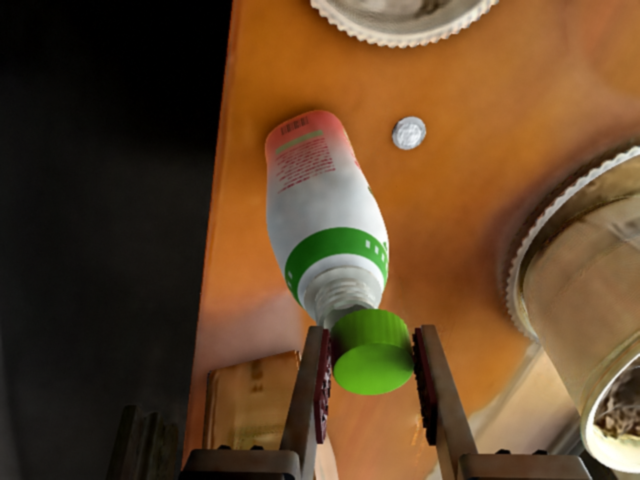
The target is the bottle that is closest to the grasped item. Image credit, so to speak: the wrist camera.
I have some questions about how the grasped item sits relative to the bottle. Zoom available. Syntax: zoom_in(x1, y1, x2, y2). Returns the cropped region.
zoom_in(300, 250, 480, 430)
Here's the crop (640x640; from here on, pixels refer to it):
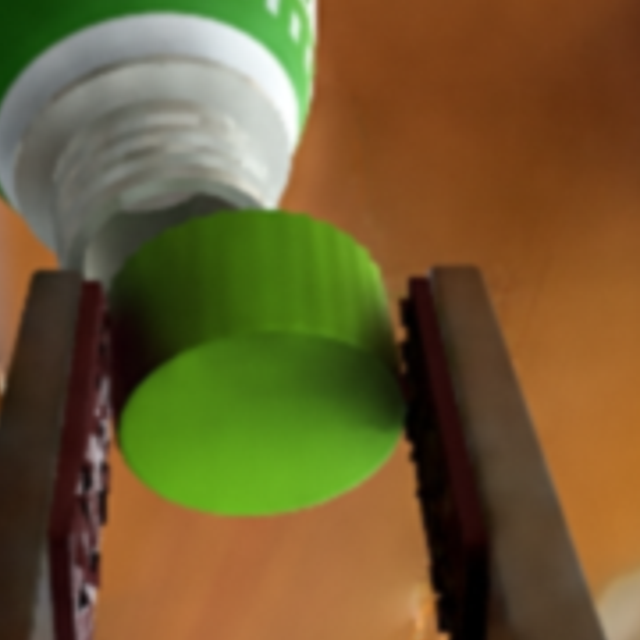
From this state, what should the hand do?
Swing the grasped item's rear end 4° to the right, pivoting on its leading end. Shift the grasped item 6.3 mm to the left and 2.0 mm toward the viewer. Then slide it straight on.
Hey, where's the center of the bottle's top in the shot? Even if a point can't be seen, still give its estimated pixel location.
(172, 258)
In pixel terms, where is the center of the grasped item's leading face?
(242, 310)
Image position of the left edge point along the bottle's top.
(67, 284)
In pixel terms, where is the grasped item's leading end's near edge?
(219, 211)
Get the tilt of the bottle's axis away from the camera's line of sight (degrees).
45°
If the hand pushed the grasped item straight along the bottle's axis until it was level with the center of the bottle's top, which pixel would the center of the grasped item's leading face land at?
(228, 257)
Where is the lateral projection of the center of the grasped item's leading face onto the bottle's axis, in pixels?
(184, 311)
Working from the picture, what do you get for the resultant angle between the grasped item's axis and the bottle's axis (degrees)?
4°
